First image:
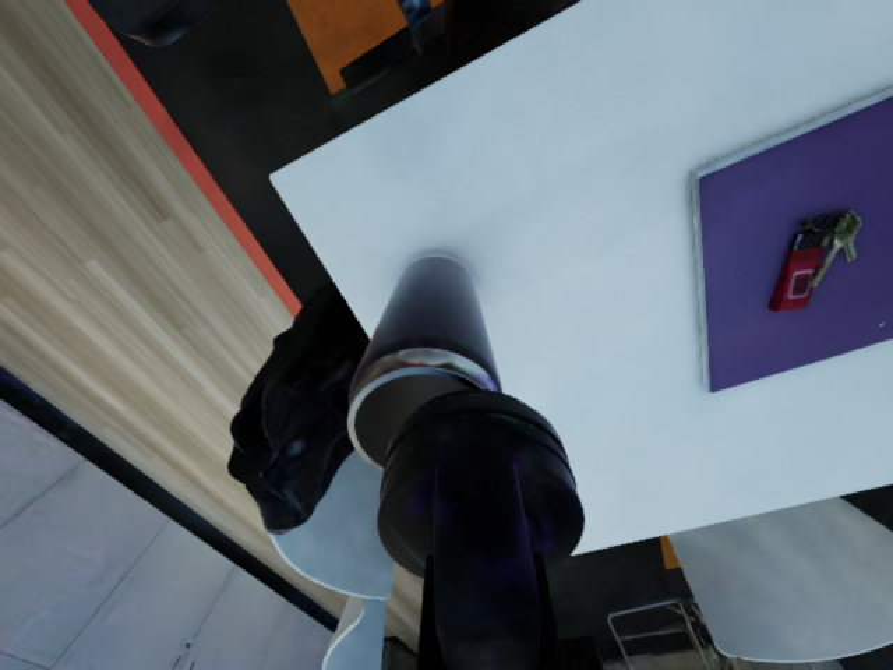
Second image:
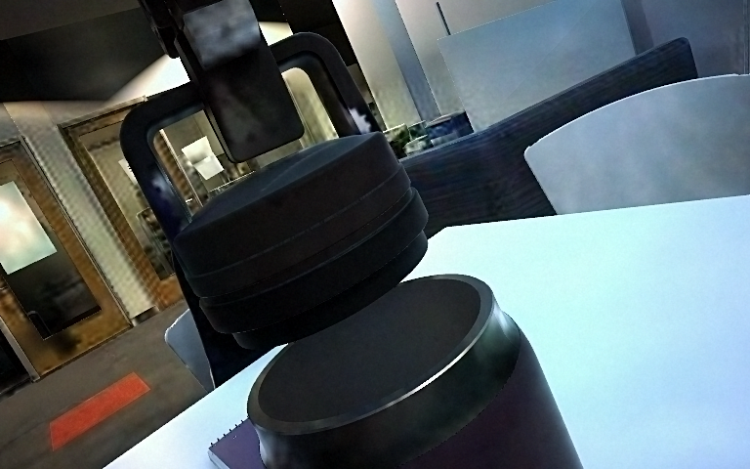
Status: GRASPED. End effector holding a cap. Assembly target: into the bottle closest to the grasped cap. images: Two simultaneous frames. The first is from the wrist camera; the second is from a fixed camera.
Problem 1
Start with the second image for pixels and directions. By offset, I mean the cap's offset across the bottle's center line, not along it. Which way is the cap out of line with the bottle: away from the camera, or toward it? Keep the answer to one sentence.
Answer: It is out of line away from the camera.
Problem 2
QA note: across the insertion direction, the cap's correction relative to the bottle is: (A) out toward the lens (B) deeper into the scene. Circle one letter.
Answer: A
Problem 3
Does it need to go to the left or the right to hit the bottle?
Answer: right
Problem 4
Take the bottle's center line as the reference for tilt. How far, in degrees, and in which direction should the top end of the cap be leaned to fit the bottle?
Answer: 2° to the right
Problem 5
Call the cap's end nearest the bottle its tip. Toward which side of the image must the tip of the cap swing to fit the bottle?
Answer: Left
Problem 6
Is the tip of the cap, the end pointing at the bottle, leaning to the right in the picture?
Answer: Yes
